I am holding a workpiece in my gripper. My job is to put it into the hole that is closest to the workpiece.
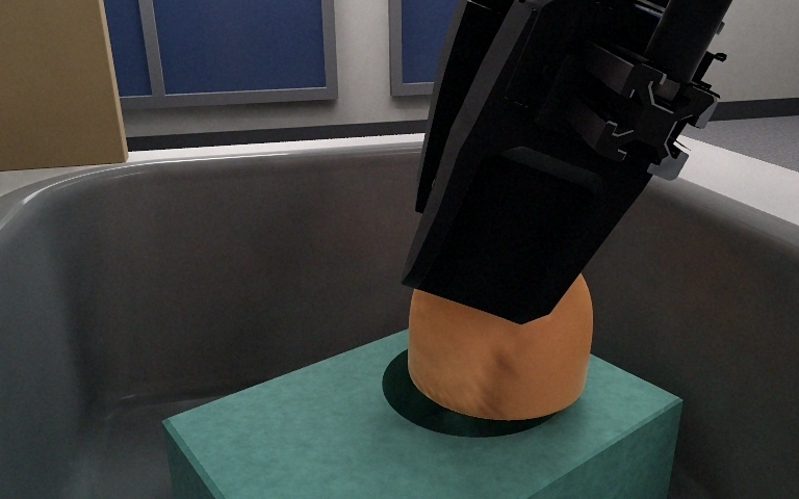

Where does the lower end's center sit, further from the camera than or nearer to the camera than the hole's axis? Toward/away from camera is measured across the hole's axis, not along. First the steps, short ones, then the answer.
Lower end at [493, 369], hole at [472, 380]
Gap along the axis ≈ 4.7 mm
Pushed straight in, it lands at [493, 388]
Its miss has a component of 6.8 px nearer to the camera
Scale that way ≈ 2.52 px/mm
Offset = 6.8 / 2.52 = 2.7 mm
Answer: nearer
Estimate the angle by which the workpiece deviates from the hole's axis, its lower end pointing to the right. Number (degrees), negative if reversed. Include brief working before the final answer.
Lower end at [493, 369]
10 mm back along its center line: [497, 327]
If it were straight, that would be at [495, 327]
The difference has a component of 2.2 px to the right
At about 4.87 px/mm, that's 2.2 / 4.87 = 0.5 mm
Its upper end leans asin(0.5 / 10) = 3° that way, so its lower end points to the left
Answer: -3
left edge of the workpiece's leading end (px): [406, 360]
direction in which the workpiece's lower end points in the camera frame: [-0.03, 0.93, 0.37]
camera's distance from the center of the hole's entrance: 15.1 cm
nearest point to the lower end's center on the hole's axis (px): [473, 361]
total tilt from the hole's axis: 3 degrees
